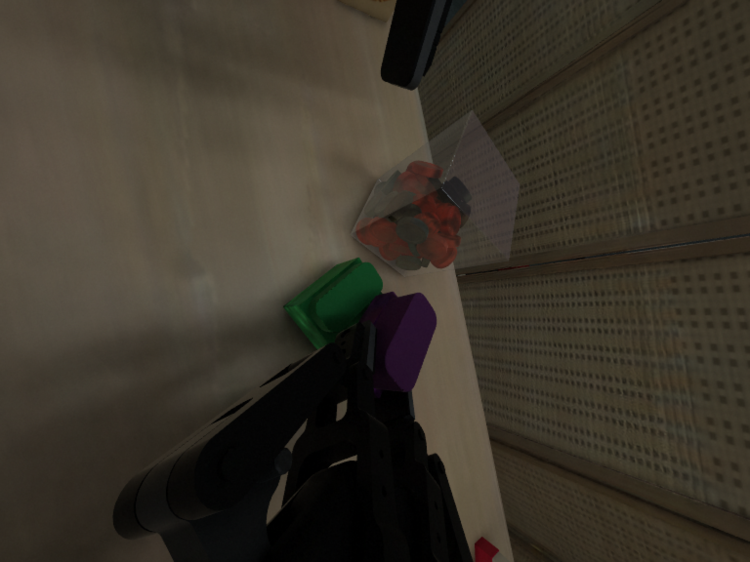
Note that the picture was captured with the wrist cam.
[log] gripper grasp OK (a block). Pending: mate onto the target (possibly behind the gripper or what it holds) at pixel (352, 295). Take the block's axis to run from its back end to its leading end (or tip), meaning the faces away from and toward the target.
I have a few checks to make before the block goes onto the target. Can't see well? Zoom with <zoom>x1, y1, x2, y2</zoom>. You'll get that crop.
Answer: <zoom>250, 220, 500, 470</zoom>
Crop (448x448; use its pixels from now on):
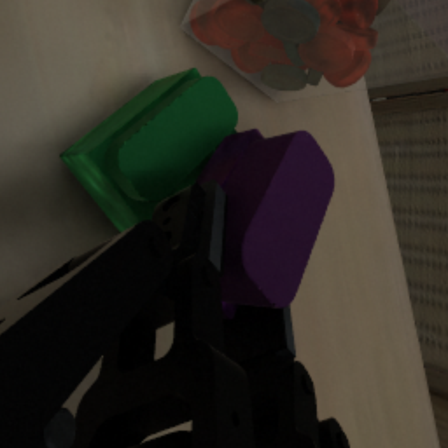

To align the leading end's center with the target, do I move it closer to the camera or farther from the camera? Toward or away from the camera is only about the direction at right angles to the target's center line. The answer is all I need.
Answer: closer

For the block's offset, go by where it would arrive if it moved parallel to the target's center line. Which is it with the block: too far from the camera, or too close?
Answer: Too far from the camera, 9.5 mm.
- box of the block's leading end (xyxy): [142, 134, 263, 316]
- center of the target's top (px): (184, 135)

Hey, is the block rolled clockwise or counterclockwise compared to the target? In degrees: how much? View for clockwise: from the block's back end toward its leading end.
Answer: 4.5 degrees counterclockwise
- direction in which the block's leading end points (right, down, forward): [-0.71, 0.23, 0.67]

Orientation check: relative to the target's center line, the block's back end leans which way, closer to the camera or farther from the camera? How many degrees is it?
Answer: 9.0 degrees farther

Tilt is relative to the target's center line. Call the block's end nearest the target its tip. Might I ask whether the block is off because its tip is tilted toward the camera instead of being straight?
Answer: Yes
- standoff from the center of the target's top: 8.1 mm
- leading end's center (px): (212, 216)
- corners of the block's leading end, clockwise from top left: (225, 134), (263, 185), (196, 316), (142, 260)
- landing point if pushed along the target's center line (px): (200, 214)

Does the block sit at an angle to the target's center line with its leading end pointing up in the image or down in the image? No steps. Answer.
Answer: down

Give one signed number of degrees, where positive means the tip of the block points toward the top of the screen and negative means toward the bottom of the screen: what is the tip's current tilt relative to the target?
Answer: -8.4
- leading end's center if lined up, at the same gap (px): (195, 133)
